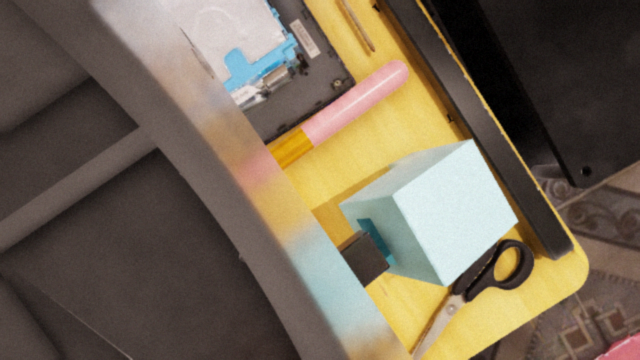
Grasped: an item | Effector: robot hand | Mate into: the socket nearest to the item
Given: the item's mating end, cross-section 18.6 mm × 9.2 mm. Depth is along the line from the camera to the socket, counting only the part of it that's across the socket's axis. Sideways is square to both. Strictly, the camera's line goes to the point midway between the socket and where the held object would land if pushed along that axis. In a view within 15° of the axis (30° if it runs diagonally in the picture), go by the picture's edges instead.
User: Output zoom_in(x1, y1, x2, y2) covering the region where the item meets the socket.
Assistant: zoom_in(340, 200, 450, 310)
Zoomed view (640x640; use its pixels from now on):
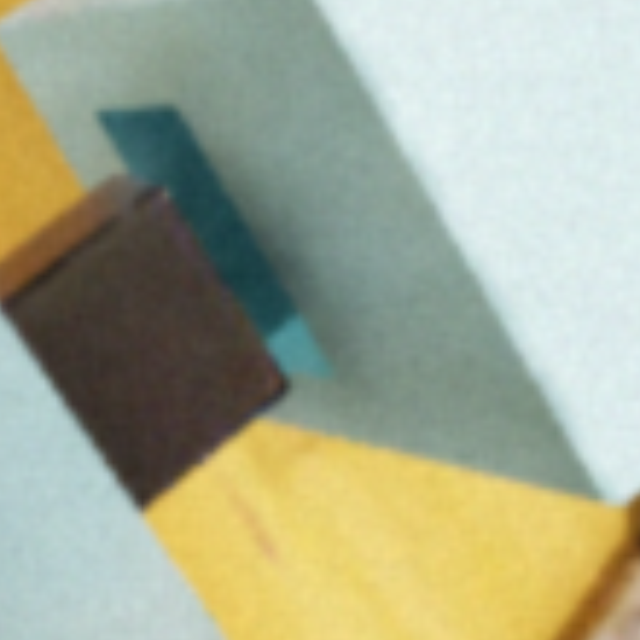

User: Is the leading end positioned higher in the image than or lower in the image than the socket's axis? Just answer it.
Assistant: Lower

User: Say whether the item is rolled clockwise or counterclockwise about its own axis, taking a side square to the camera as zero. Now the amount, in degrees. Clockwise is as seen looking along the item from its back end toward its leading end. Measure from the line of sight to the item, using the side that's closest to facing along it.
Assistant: Clockwise, 20 degrees

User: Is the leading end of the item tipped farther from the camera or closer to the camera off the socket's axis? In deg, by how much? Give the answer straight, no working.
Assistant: Closer, 11 degrees

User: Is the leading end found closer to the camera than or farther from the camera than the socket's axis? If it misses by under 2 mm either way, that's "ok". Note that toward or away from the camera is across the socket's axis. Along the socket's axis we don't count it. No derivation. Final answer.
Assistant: Closer

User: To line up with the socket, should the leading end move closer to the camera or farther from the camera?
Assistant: Farther
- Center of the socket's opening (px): (209, 239)
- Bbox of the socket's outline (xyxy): [92, 104, 337, 380]
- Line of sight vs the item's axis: 78 degrees
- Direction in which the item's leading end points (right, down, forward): [0.81, -0.56, 0.18]
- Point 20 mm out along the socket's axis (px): (7, 392)
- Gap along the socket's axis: 3.8 mm
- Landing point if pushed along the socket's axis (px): (245, 246)
